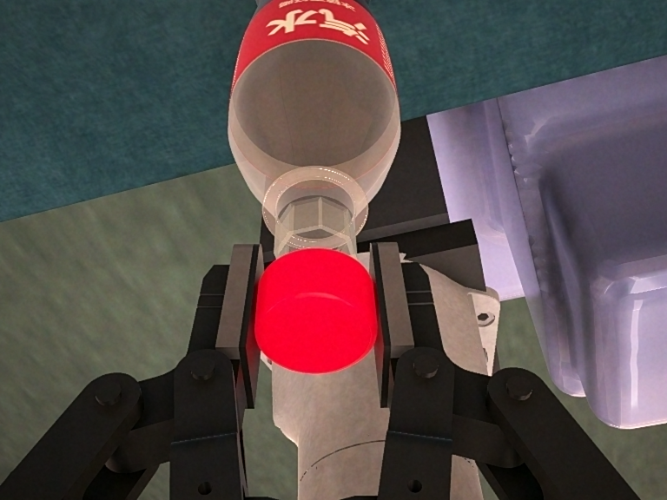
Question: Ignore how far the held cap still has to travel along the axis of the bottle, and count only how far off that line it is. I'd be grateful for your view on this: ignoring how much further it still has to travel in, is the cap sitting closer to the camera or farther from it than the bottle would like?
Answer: closer
